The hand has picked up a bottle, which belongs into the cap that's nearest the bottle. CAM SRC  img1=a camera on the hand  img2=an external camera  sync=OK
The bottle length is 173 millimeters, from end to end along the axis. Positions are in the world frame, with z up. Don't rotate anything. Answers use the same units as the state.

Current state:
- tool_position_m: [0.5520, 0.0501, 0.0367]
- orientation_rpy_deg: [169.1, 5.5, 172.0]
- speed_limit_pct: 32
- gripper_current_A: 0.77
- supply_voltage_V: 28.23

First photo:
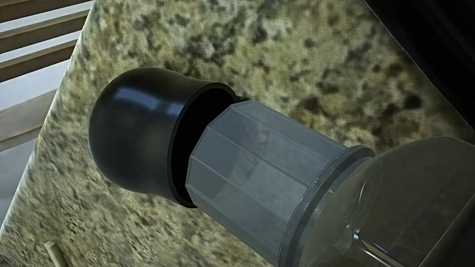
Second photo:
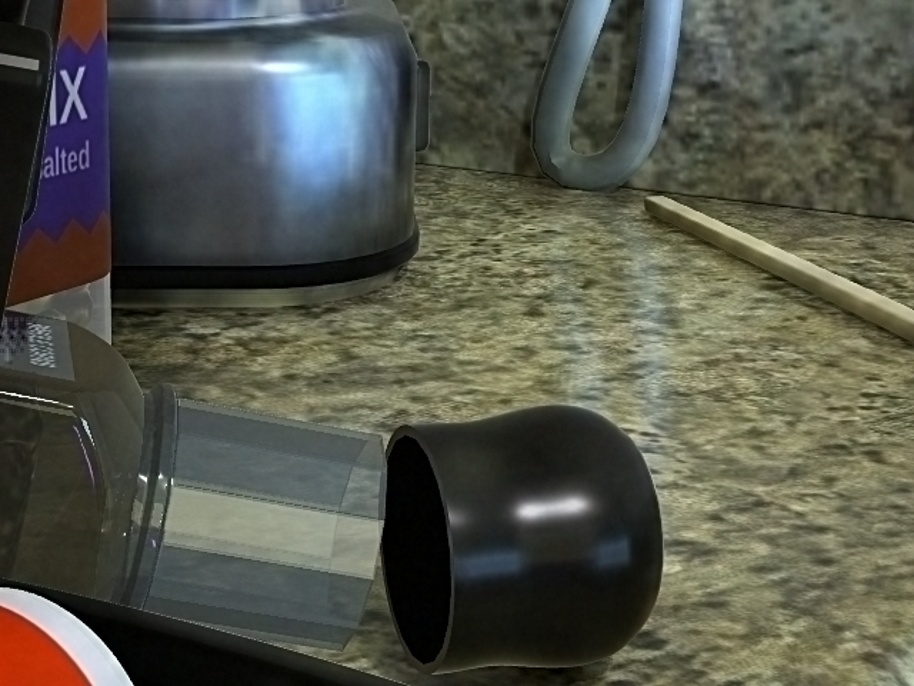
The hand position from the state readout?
[0.5520, 0.0501, 0.0367]
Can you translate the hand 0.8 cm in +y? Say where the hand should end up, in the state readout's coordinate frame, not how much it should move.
[0.5520, 0.0581, 0.0367]
